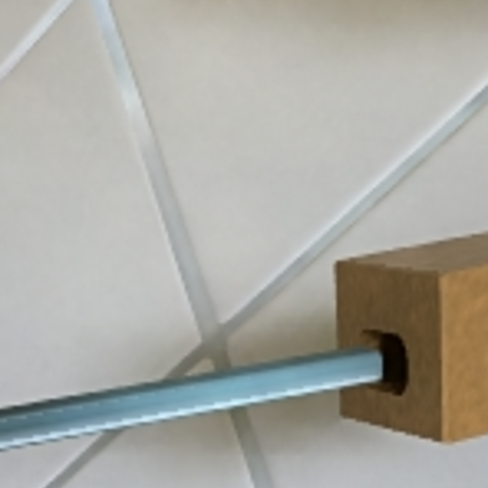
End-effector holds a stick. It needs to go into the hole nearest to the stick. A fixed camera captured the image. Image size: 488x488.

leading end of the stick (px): (368, 363)
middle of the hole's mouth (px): (382, 361)
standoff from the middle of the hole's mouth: 1 mm
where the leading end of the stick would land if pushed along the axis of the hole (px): (382, 360)
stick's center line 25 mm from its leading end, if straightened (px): (101, 422)
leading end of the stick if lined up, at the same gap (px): (368, 365)
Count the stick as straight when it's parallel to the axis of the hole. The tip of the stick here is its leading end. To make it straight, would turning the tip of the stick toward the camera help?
No
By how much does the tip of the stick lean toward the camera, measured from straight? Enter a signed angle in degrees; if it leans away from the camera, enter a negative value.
3°
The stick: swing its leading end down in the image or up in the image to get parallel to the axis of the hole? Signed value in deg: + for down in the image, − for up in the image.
-2
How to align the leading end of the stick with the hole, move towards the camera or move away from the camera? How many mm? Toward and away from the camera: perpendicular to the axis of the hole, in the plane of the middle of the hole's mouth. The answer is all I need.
0 mm
